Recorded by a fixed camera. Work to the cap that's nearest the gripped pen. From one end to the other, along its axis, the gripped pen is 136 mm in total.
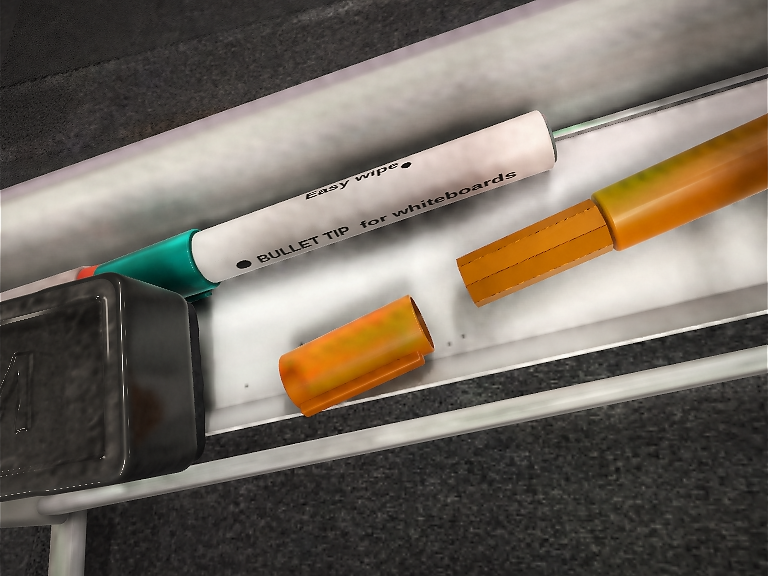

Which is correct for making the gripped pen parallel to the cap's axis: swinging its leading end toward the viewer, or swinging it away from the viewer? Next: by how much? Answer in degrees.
toward, 6.0°

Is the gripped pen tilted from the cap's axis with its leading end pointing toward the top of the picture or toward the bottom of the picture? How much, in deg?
up, 0.8°

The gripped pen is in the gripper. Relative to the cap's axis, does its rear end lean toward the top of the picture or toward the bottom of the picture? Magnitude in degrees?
down, 0.8°

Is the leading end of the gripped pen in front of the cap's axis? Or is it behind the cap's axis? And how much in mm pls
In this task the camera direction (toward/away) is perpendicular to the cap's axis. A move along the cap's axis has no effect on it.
Can't tell exactly from this view: somewhere between 3.0 mm in front and 10.0 mm behind. I'd look again from closer, or from another side.

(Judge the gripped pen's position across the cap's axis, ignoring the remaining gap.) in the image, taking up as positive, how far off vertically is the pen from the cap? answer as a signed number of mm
+4.4 mm

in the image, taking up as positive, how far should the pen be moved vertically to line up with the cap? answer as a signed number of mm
-4.4 mm
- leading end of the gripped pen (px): (467, 283)
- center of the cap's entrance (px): (422, 322)
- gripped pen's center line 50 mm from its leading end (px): (660, 198)
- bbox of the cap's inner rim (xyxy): [410, 296, 434, 348]
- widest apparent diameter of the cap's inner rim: 57 px
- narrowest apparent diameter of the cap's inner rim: 5 px
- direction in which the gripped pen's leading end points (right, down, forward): [-0.89, 0.40, 0.23]
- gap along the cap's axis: 14.7 mm
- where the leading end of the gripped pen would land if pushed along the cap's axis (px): (415, 306)
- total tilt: 6.1°
